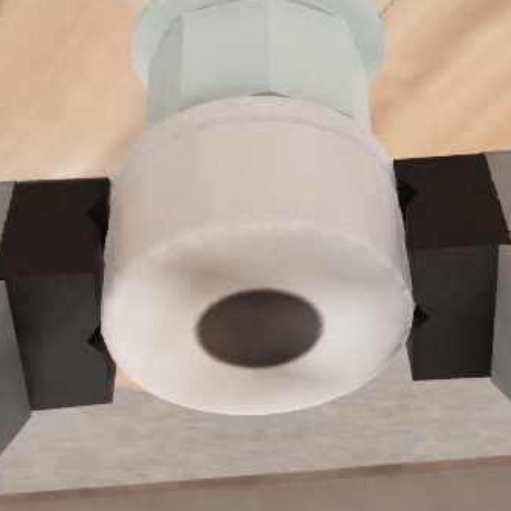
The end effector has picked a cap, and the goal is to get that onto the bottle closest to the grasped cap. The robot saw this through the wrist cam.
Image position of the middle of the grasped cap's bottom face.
(254, 197)
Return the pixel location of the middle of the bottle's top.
(260, 160)
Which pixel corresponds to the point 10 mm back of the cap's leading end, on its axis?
(257, 270)
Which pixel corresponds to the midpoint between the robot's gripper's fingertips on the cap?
(255, 206)
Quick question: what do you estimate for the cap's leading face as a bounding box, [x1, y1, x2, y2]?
[109, 92, 395, 288]
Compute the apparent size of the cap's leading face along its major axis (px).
287
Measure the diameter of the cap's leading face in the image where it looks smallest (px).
194
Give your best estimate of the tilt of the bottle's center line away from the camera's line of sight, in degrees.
57
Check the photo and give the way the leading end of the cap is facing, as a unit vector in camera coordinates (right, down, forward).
[-0.08, -0.61, 0.79]
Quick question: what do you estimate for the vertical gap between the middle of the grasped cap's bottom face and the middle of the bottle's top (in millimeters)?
5.1
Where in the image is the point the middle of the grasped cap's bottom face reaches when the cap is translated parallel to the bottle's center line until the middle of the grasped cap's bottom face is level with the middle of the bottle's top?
(254, 158)
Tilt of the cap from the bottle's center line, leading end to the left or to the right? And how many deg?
1 deg left
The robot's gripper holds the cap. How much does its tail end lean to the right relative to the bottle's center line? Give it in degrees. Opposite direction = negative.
1
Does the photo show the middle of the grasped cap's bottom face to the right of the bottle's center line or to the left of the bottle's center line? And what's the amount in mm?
0.7 mm left
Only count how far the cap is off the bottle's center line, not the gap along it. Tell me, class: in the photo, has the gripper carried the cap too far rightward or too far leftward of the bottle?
It has carried it too far leftward.
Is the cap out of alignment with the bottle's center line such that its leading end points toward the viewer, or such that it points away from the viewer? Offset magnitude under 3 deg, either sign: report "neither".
Away
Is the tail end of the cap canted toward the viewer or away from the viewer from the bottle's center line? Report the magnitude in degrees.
10 deg toward
